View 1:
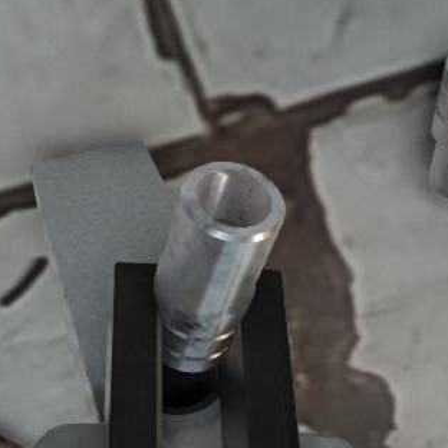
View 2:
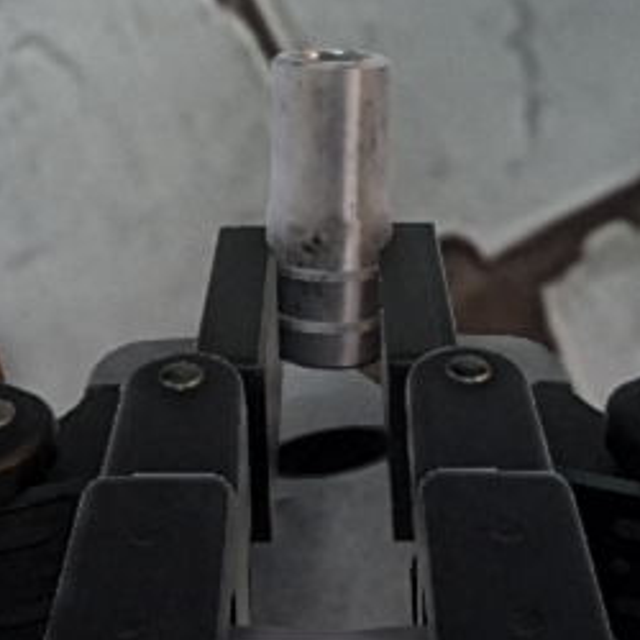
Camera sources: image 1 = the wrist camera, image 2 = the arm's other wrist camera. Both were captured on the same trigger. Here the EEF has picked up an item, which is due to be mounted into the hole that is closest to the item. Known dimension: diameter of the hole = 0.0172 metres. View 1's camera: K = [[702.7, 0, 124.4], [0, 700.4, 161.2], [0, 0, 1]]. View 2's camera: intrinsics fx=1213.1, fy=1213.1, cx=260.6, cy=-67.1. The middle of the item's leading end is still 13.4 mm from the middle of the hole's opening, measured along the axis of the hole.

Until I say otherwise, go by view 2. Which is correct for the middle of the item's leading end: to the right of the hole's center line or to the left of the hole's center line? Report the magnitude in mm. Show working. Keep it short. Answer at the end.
Leading end at (327, 348), hole at (330, 450)
Gap along the axis ≈ 13.4 mm
Pushed straight in, it lands at (345, 451)
Its miss has a component of 14.8 px to the right
Scale that way ≈ 7.55 px/mm
Offset = 14.8 / 7.55 = 2.0 mm
Answer: right, 2.0 mm
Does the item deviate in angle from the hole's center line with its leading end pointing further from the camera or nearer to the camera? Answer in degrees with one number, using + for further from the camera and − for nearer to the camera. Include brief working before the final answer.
If it were straight, the item would be seen about 77° from end-on
It's seen about 70° from end-on
Its back end leans 77 - 70 = 7° nearer to the camera, so its leading end points further from the camera
Answer: 7
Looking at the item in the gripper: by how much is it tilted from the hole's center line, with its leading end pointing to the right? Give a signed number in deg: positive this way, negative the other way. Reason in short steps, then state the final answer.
Leading end at (327, 348)
30 mm back along its center line: (330, 124)
If it were straight, that would be at (289, 123)
The difference has a component of 39.6 px to the right
At about 7.46 px/mm, that's 39.6 / 7.46 = 5.3 mm
Its back end leans asin(5.3 / 30) = 10° that way, so its leading end points to the left
Answer: -10
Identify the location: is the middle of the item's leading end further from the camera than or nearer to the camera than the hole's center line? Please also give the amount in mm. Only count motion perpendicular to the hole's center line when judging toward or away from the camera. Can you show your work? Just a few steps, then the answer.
View 2: leading end at (327, 348), hole at (330, 450)
View 1: leading end at (186, 332), hole at (176, 368)
Let g be the gap along the axis, d the offset away from view 2's camera, and s the offset to the right in view 2
s ≈ 2.0 mm
In view 2 it looks 12.3 mm out along the axis: 0.96 g + 0.29 d = 12.3
In view 1 it looks 6.3 mm out along the axis: 0.56 g + 0.82 d + 0.06 s = 6.3
Solving: g = 13.3 mm, d = -1.5 mm
Answer: nearer, 1.5 mm
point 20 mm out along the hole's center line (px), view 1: (174, 304)
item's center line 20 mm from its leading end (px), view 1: (207, 271)
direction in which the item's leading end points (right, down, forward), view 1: [-0.11, 0.68, 0.72]
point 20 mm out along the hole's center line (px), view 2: (304, 298)
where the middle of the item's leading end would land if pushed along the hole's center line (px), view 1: (187, 374)
